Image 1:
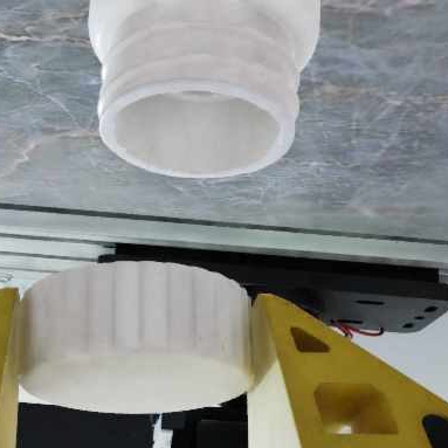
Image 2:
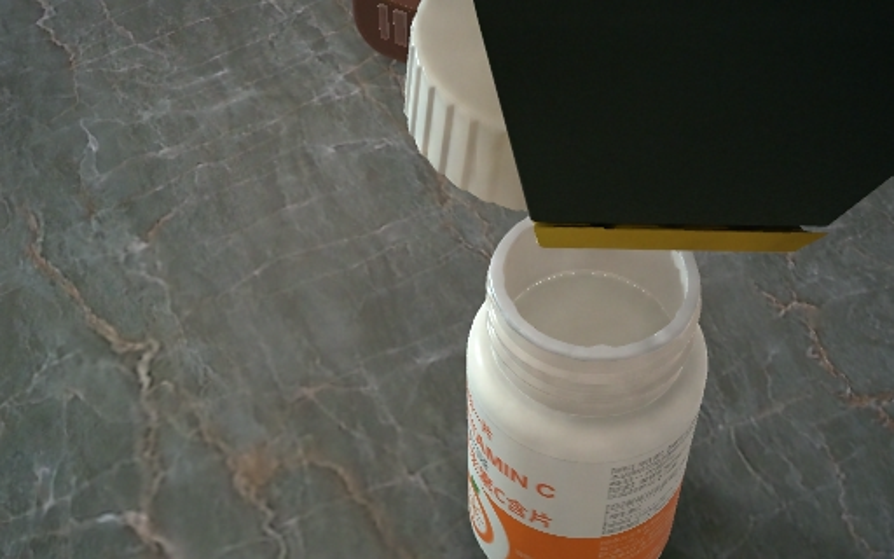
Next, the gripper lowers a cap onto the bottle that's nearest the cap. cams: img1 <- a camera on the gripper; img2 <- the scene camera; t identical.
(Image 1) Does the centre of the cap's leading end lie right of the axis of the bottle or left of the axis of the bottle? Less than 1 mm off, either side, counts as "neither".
Left
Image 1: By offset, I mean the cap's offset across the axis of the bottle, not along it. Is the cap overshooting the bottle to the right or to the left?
left
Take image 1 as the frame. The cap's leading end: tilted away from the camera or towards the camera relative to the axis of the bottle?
Away
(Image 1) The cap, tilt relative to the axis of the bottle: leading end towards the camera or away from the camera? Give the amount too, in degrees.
Away, 5°
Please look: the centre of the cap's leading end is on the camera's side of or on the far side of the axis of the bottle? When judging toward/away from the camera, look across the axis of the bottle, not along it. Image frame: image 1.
Far side
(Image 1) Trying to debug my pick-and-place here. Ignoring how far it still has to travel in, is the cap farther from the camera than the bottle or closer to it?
Farther
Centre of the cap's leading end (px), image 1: [135, 308]
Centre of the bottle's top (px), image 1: [196, 136]
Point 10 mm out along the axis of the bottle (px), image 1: [192, 186]
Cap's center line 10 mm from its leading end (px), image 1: [136, 360]
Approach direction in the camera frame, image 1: [0.08, -0.95, 0.31]
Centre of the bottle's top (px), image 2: [595, 274]
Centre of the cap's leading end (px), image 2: [538, 111]
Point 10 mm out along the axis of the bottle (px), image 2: [599, 234]
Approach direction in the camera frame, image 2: [0.02, 0.65, 0.76]
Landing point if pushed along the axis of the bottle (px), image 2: [532, 244]
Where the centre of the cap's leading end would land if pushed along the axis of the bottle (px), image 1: [148, 156]
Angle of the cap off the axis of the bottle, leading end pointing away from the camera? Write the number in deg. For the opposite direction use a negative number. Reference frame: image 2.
3
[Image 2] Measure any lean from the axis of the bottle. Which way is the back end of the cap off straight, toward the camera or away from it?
Toward the camera, by 3°.
